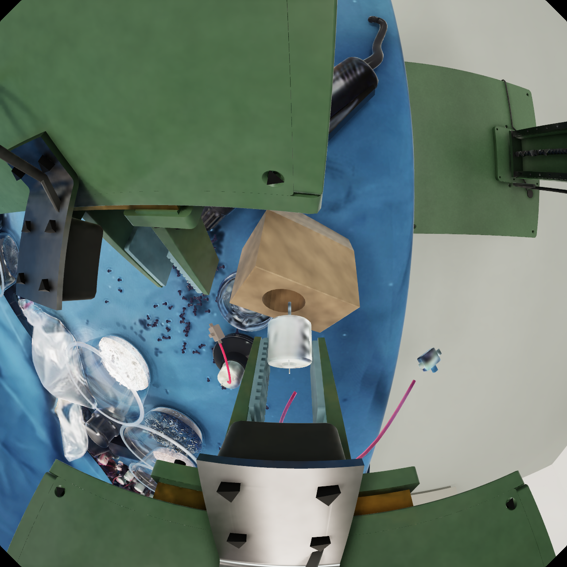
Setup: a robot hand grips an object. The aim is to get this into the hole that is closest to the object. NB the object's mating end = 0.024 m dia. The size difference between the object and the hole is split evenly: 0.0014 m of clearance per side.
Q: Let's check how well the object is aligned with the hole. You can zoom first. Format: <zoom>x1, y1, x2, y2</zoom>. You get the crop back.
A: <zoom>180, 250, 380, 450</zoom>
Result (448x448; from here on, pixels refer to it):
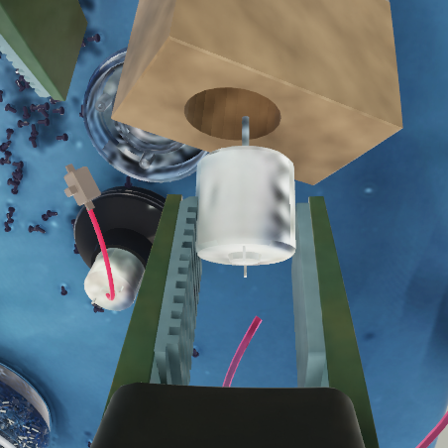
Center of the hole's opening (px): [232, 115]
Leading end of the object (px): [245, 117]
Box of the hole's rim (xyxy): [184, 87, 281, 140]
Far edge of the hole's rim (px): [230, 140]
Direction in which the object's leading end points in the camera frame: [0.02, -0.86, 0.51]
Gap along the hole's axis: 5 mm
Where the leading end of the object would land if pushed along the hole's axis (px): [247, 100]

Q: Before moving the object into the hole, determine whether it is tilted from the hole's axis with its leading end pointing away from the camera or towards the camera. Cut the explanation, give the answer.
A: Towards

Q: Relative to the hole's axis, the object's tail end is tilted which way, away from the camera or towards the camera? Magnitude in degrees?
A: Away, 6 degrees

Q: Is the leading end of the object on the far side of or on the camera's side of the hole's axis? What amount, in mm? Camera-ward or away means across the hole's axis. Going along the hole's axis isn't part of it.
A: Camera's side, 8 mm

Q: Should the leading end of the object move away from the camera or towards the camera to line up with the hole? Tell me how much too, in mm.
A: Away, 8 mm

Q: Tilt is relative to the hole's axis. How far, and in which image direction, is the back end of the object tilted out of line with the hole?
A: 4° to the right

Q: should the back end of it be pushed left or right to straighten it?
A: left
